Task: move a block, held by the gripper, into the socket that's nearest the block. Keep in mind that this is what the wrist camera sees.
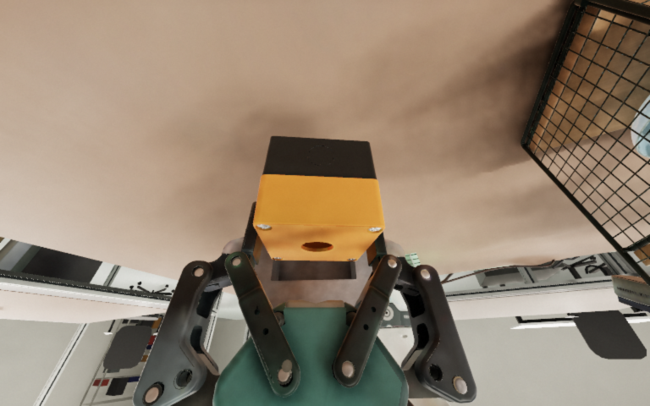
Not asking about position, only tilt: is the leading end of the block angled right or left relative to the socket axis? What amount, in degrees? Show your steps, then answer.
Leading end at [315, 225]
50 mm back along its center line: [318, 197]
If it were straight, that would be at [313, 191]
The difference has a component of 4.7 px right
At about 1.41 px/mm, that's 4.7 / 1.41 = 3.3 mm
Its back end leans asin(3.3 / 50) = 4° that way, so its leading end points left
Answer: Left, 4 degrees

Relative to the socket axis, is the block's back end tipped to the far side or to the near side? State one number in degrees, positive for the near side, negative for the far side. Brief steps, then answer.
Leading end at [315, 225]
50 mm back along its center line: [318, 197]
If it were straight, that would be at [313, 191]
The difference has a component of 6.2 px to the near side
At about 1.11 px/mm, that's 6.2 / 1.11 = 5.6 mm
Its back end leans asin(5.6 / 50) = 6° that way, so its leading end points to the far side
Answer: 6

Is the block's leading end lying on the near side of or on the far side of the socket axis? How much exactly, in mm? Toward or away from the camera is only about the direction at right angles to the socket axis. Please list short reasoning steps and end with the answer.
Leading end at [315, 225], socket at [314, 243]
Gap along the axis ≈ 23.7 mm
Pushed straight in, it lands at [316, 237]
Its miss has a component of 6.0 px to the far side
Scale that way ≈ 0.92 px/mm
Offset = 6.0 / 0.92 = 6.5 mm
Answer: Far side, 6.5 mm

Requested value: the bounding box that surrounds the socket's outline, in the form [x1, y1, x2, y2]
[270, 213, 357, 280]

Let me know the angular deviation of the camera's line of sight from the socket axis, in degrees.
25 degrees

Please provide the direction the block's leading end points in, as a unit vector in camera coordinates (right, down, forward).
[-0.08, 0.49, 0.87]
